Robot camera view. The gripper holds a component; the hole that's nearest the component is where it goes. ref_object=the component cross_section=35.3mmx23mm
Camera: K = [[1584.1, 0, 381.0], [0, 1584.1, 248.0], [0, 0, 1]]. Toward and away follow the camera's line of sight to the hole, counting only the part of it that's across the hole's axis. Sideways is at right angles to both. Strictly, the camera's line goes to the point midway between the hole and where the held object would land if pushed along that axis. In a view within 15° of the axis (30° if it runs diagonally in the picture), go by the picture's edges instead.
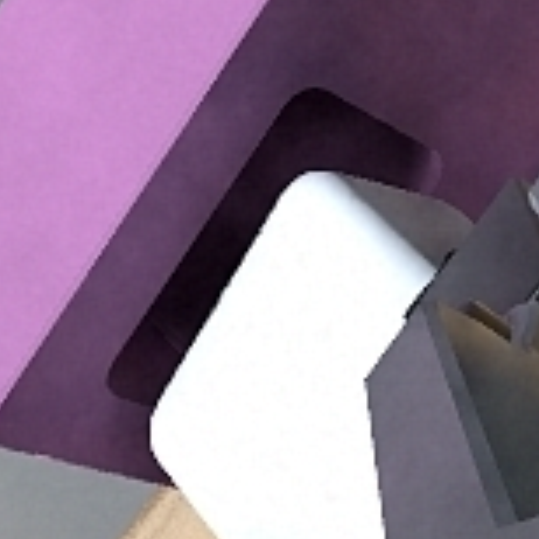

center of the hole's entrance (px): (280, 271)
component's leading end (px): (285, 307)
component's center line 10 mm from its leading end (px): (339, 365)
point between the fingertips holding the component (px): (382, 404)
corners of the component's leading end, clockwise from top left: (289, 160), (429, 197), (282, 433), (135, 421)
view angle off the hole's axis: 47.8°
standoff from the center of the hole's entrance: 3.5 mm
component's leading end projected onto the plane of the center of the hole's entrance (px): (267, 289)
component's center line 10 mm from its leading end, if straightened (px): (338, 360)

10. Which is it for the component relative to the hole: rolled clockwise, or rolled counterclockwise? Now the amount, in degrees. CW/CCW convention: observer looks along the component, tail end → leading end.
7.6° counterclockwise

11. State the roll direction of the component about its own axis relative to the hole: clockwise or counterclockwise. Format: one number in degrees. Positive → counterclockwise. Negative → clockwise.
7.6

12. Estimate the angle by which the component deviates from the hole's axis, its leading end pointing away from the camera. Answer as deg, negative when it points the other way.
-3.7

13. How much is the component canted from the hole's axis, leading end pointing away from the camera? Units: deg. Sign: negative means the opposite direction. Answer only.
-3.7

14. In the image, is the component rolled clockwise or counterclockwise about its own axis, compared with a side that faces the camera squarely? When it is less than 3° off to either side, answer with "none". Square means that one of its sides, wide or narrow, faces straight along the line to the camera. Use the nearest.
counterclockwise

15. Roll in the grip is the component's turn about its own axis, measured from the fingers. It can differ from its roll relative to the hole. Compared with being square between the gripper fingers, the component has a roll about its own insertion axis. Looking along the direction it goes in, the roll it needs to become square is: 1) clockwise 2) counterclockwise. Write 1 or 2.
1
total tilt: 4.0°
